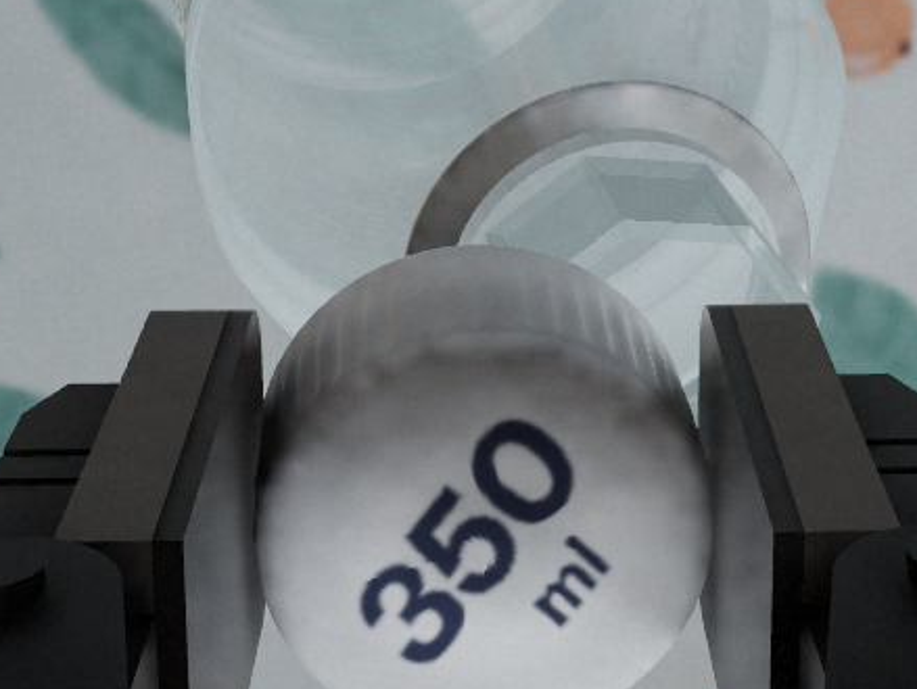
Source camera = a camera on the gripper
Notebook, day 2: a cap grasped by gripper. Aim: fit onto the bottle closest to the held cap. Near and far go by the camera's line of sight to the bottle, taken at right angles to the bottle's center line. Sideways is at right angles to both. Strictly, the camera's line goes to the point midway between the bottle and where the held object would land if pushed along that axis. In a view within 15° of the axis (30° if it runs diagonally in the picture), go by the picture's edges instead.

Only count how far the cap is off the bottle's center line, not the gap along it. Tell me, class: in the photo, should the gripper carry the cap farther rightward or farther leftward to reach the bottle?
It should carry it farther rightward.
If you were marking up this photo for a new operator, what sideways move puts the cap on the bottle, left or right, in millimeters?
Right, 13.9 mm
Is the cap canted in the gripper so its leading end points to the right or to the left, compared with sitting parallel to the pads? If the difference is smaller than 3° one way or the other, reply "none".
left
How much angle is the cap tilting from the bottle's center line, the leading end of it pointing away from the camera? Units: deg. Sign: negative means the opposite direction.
6
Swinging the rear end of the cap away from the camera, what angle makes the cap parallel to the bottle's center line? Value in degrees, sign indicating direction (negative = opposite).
6
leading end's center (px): (474, 442)
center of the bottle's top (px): (658, 368)
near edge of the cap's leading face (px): (390, 260)
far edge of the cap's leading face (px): (553, 613)
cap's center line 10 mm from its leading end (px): (483, 512)
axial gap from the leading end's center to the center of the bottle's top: 4.0 mm
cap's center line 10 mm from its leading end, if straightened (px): (503, 519)
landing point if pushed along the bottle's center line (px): (463, 413)
